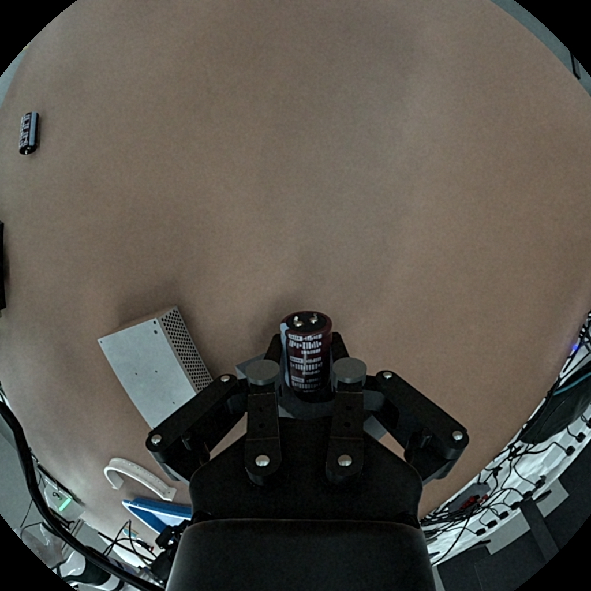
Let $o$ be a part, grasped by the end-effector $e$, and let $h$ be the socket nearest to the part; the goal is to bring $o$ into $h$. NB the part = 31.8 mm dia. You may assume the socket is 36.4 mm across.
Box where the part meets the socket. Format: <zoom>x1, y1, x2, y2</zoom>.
<zoom>250, 300, 390, 440</zoom>
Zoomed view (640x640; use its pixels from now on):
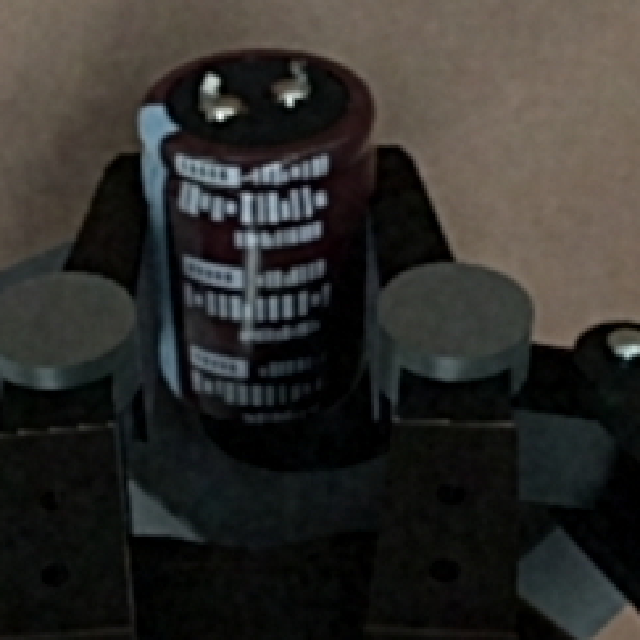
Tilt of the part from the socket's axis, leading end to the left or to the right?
left
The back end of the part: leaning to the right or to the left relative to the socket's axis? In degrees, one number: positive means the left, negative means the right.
-6
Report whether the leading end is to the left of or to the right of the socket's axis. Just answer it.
left
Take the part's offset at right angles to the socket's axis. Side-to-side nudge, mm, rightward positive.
7 mm
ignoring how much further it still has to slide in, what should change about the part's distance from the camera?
make it closer
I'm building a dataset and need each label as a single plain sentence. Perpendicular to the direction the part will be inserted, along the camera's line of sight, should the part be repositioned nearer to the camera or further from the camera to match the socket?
It should be repositioned nearer to the camera.
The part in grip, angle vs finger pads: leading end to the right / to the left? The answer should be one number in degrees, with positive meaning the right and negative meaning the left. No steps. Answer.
0
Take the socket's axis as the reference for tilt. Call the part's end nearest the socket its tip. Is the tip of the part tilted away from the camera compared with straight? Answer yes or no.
yes
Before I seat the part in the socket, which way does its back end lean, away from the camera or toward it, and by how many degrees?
Toward the camera, by 8 degrees.
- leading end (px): (264, 357)
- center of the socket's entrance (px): (318, 394)
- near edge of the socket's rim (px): (332, 469)
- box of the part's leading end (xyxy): [162, 294, 367, 430]
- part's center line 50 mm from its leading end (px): (256, 72)
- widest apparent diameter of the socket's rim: 239 px
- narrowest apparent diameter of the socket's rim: 141 px
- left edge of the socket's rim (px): (200, 412)
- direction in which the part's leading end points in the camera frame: [0.05, 0.92, 0.40]
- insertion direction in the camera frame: [0.16, 0.95, 0.27]
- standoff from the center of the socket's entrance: 5 mm
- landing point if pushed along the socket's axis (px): (268, 382)
